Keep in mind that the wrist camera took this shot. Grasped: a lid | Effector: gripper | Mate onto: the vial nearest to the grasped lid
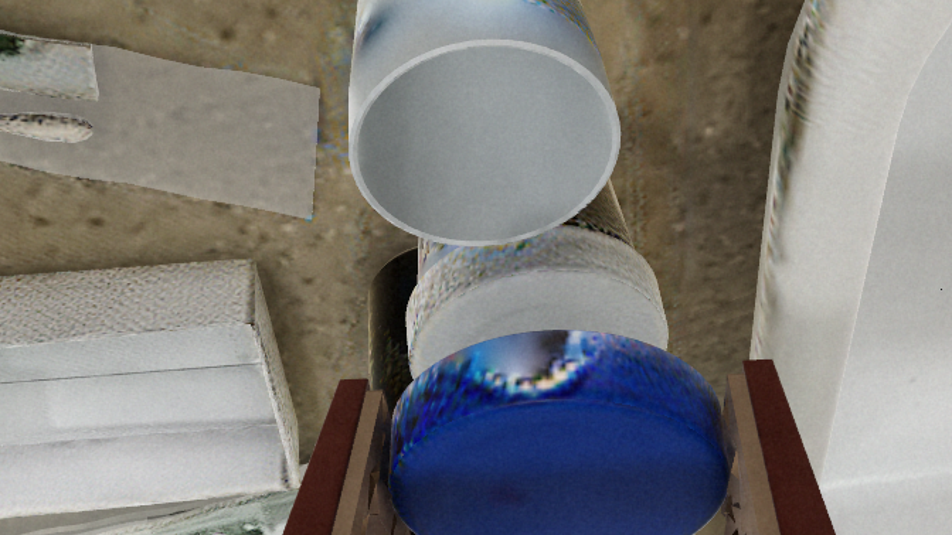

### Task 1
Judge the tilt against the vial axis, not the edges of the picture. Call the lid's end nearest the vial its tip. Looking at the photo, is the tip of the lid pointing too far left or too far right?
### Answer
It's pointing too far right.
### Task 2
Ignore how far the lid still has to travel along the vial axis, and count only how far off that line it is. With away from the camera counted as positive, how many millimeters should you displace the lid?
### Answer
-15.5 mm
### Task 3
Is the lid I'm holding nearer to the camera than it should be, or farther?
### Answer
It's farther than it should be.
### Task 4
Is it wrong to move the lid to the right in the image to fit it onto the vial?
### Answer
Yes
